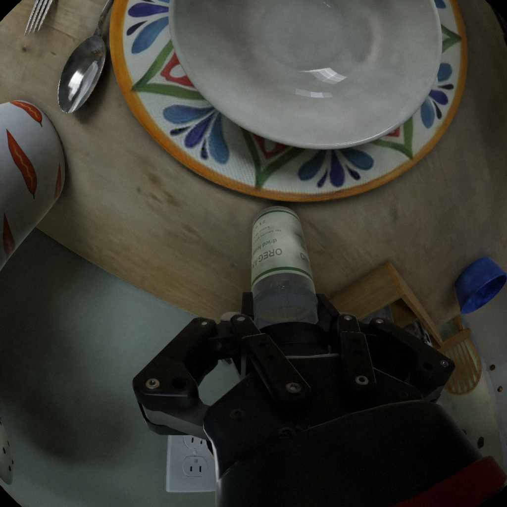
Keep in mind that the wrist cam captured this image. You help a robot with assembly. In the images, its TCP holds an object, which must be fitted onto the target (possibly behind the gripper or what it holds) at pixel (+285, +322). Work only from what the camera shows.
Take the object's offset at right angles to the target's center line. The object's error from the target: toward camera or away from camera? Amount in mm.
Away from camera, 3 mm.
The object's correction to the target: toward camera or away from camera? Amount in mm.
Toward camera, 3 mm.
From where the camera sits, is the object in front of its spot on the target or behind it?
behind
